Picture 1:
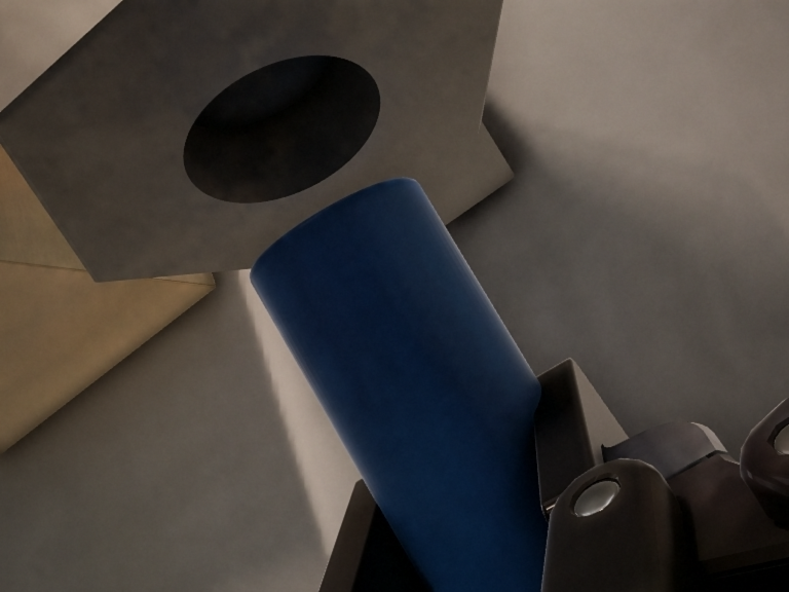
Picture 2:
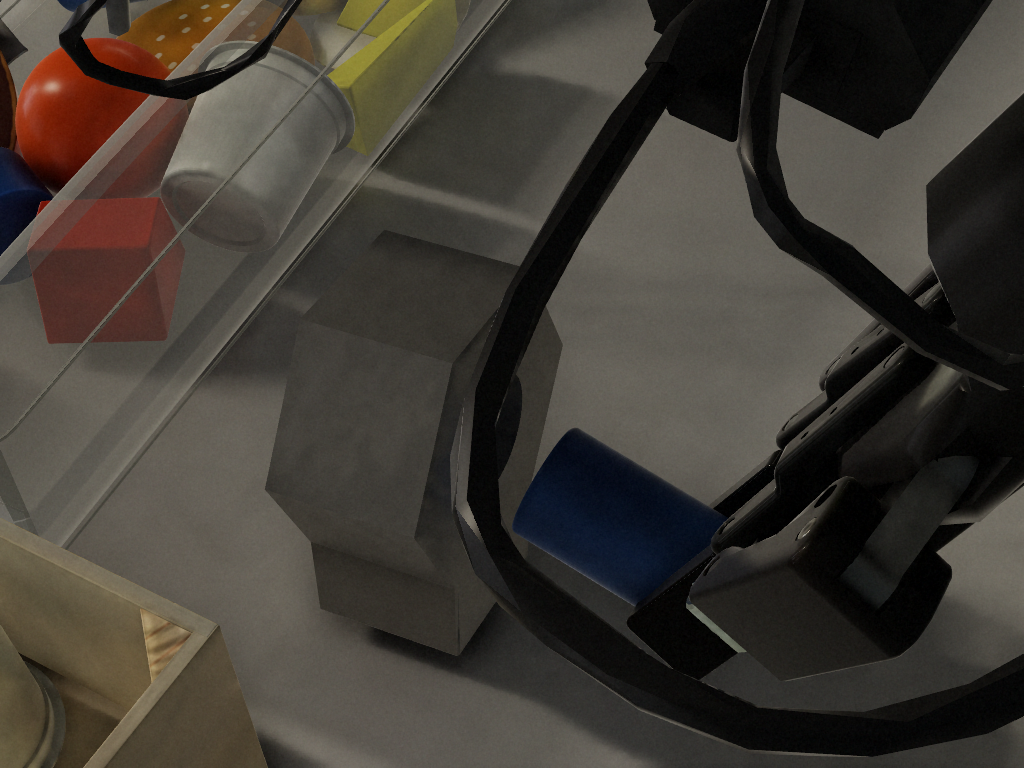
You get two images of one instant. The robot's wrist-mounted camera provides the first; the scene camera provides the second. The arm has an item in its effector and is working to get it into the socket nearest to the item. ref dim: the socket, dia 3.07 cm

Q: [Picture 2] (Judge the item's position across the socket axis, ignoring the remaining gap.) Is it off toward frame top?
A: No
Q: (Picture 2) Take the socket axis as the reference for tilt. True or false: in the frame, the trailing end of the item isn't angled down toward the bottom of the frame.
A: False
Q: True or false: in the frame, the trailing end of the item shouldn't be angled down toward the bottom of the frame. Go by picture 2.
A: True
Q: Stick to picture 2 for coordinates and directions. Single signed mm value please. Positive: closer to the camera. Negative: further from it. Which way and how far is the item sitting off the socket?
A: -2.8
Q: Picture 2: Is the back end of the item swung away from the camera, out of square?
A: Yes
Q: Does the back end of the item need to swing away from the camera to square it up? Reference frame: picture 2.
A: No
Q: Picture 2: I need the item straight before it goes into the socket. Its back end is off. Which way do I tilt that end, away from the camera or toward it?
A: Toward the camera.
